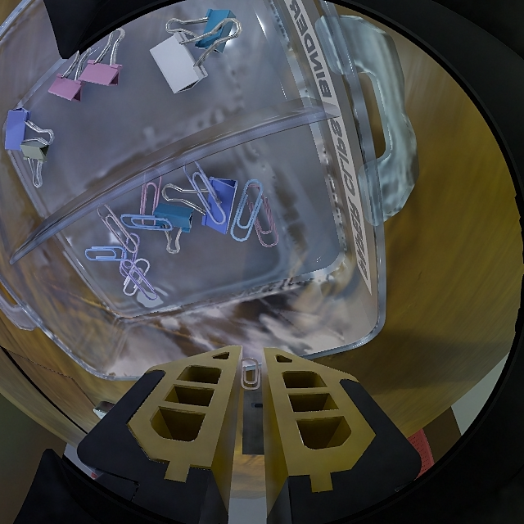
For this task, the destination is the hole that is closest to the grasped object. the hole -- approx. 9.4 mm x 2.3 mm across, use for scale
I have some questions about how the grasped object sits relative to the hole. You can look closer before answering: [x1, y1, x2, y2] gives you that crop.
[190, 340, 290, 440]
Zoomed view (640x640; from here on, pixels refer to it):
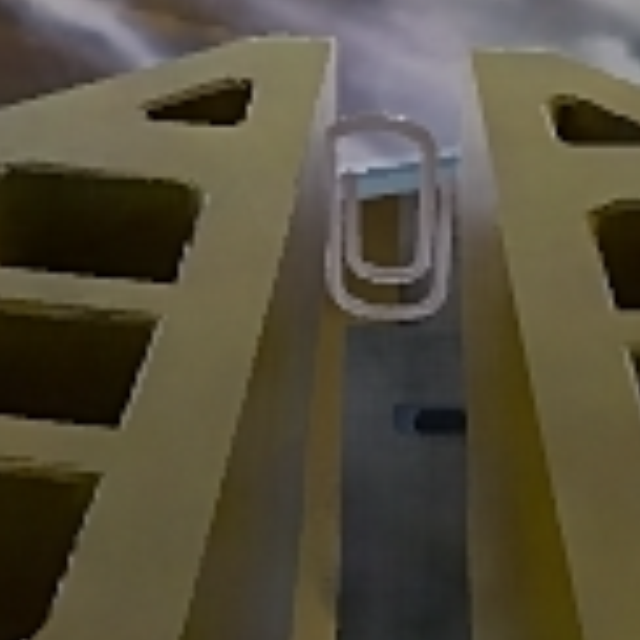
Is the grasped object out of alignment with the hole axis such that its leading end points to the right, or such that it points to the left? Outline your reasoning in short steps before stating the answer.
Leading end at (386, 316)
20 mm back along its center line: (389, 189)
If it were straight, that would be at (350, 287)
The difference has a component of 34.5 px to the right
At about 16.68 px/mm, that's 34.5 / 16.68 = 2.1 mm
Its rear end leans asin(2.1 / 20) = 6° that way, so its leading end points to the left
Answer: Left
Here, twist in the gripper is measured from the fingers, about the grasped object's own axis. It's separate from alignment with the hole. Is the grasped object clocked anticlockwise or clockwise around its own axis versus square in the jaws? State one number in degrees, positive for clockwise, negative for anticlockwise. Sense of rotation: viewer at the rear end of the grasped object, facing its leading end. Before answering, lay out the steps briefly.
Across its leading end, its midline runs from (344, 313) to (429, 318)
Square in the fingers, that would run from (344, 314) to (429, 317)
So it's rolled about 2° clockwise
Answer: +2
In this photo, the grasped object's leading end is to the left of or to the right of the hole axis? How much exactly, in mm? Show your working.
Leading end at (386, 316), hole at (457, 418)
Gap along the axis ≈ 2.3 mm
Pushed straight in, it lands at (390, 318)
Its miss has a component of 67.4 px to the left
Scale that way ≈ 14.07 px/mm
Offset = 67.4 / 14.07 = 4.8 mm
Answer: 4.8 mm left
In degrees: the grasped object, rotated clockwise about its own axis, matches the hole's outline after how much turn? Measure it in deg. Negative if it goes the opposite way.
-1
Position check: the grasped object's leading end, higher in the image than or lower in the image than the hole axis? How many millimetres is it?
7.4 mm higher
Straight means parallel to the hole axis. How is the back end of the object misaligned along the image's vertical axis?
Tilted up
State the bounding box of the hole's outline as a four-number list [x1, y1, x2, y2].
[390, 402, 523, 434]
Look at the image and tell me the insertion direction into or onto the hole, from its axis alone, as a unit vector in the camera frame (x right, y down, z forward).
[0.06, 0.55, 0.83]
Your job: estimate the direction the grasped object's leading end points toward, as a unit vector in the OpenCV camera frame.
[-0.04, 0.78, 0.62]
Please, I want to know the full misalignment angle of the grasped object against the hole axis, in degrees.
19
